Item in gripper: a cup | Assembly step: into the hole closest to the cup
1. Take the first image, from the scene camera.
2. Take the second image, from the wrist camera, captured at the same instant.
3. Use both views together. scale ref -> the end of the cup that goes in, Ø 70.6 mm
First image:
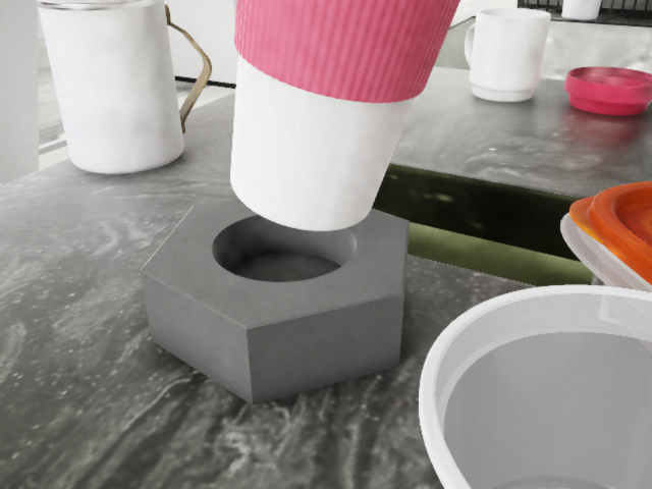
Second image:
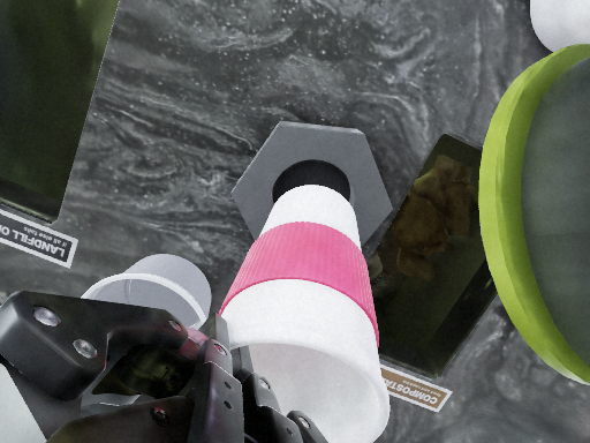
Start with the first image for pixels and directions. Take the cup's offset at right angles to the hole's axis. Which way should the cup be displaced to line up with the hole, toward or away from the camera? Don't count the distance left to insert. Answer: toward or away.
away

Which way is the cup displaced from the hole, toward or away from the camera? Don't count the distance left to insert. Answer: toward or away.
toward

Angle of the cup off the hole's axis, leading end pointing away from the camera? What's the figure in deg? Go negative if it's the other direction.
8

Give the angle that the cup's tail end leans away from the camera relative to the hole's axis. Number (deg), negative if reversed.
-8

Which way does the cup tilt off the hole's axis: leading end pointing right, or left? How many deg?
left, 12°

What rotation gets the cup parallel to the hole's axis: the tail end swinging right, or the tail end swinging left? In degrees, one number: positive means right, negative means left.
-12

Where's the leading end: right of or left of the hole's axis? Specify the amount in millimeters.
right, 9.2 mm

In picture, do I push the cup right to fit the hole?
No
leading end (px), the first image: (301, 190)
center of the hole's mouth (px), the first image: (284, 243)
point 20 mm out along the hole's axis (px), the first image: (283, 206)
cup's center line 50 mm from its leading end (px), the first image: (324, 91)
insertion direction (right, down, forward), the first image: [0.00, 0.87, 0.49]
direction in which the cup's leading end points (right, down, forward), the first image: [-0.22, 0.78, 0.58]
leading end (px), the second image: (313, 222)
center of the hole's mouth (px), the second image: (312, 201)
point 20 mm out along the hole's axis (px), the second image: (313, 208)
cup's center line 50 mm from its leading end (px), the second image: (307, 260)
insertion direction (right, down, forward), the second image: [0.00, -0.31, 0.95]
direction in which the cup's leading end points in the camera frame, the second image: [0.11, -0.52, 0.85]
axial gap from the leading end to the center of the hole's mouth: 29.1 mm
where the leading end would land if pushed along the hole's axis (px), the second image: (311, 211)
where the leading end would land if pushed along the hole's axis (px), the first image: (303, 244)
